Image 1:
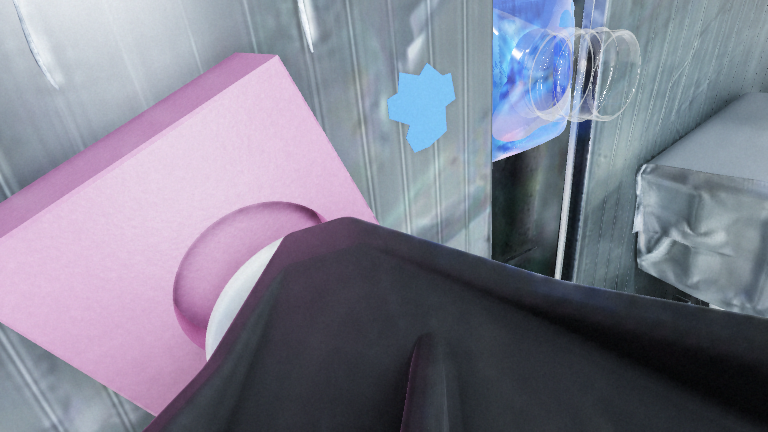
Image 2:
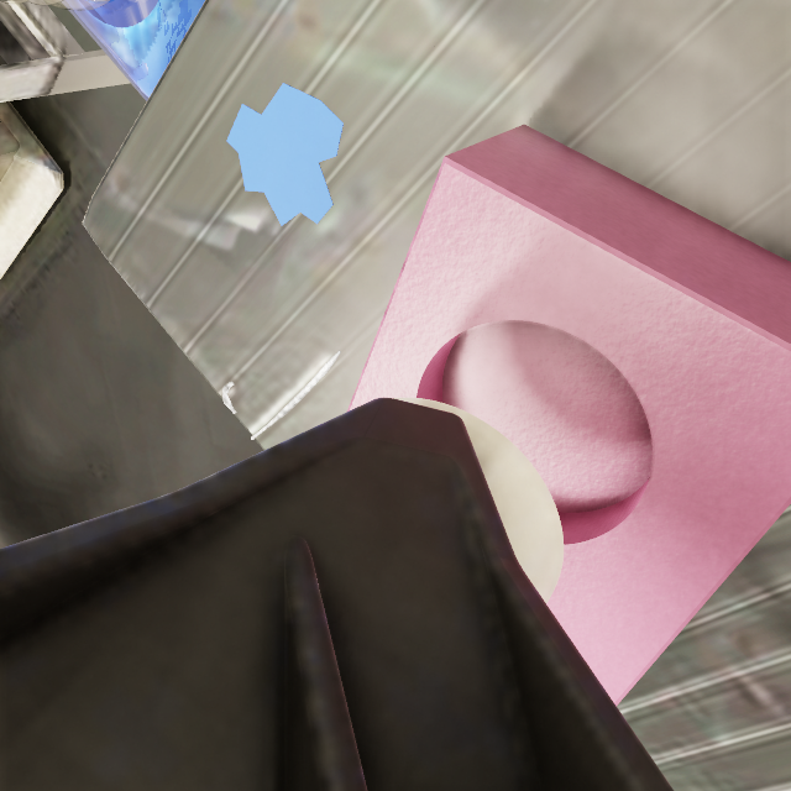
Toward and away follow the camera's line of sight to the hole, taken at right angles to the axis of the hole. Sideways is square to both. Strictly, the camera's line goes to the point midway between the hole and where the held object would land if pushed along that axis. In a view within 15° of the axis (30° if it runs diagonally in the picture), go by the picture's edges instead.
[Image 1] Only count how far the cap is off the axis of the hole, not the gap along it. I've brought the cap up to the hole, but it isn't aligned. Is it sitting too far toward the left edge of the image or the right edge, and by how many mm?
The right edge, 3.4 mm

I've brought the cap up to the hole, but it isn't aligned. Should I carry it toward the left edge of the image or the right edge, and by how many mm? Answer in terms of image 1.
The left edge, 3.4 mm

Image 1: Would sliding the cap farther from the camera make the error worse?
No

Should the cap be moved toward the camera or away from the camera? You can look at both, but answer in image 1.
away from the camera
